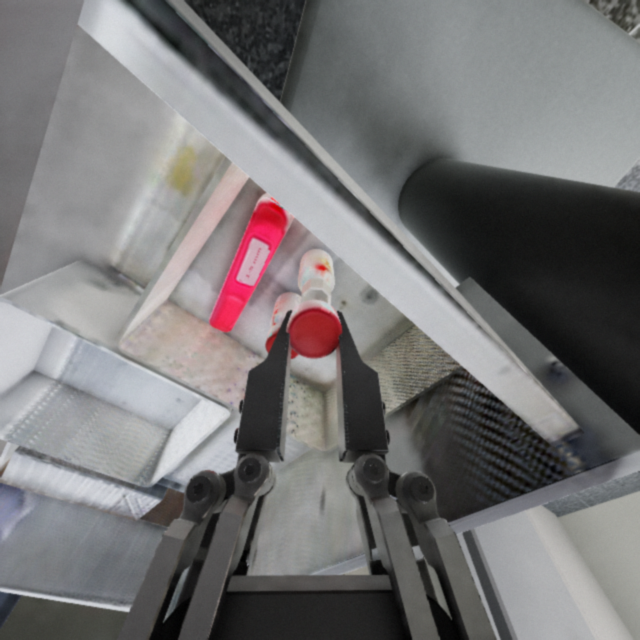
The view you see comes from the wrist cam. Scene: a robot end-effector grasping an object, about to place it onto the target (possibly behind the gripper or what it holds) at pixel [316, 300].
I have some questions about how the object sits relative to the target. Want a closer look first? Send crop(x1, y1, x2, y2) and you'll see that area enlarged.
crop(250, 250, 380, 380)
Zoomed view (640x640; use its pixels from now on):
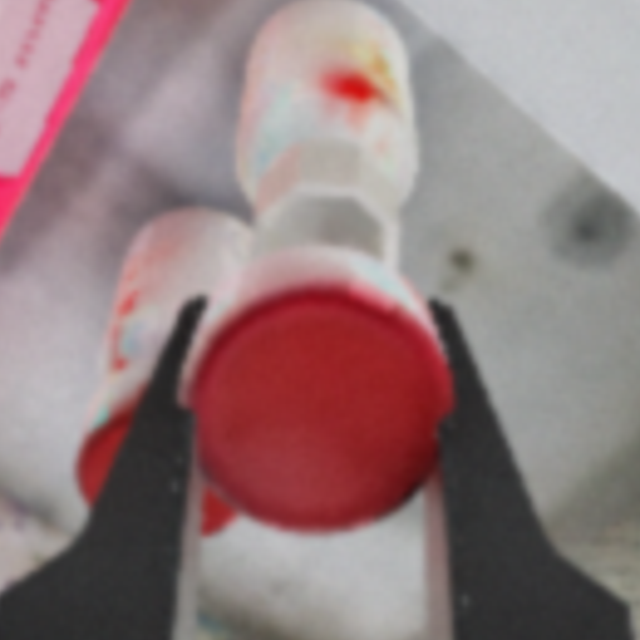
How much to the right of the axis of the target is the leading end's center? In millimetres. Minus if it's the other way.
-0.7
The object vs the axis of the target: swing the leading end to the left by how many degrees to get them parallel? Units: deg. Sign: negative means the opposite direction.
0
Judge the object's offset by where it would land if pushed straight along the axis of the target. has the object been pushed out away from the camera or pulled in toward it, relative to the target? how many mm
pulled in toward the camera, 7.4 mm
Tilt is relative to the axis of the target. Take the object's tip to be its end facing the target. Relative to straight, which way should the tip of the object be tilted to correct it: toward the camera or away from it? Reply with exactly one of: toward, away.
toward
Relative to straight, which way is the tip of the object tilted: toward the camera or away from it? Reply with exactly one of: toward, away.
away
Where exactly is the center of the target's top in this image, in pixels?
(326, 250)
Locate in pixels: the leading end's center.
(317, 365)
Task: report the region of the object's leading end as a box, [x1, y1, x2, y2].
[191, 243, 442, 481]
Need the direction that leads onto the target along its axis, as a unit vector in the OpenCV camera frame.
[0.00, -0.55, 0.83]
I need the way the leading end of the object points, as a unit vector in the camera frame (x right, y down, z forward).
[-0.02, -0.30, 0.95]
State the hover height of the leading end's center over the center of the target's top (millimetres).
34.2 mm
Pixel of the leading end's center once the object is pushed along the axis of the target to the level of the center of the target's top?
(321, 192)
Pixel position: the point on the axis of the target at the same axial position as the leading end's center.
(323, 430)
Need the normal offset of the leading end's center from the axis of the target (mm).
7.4 mm
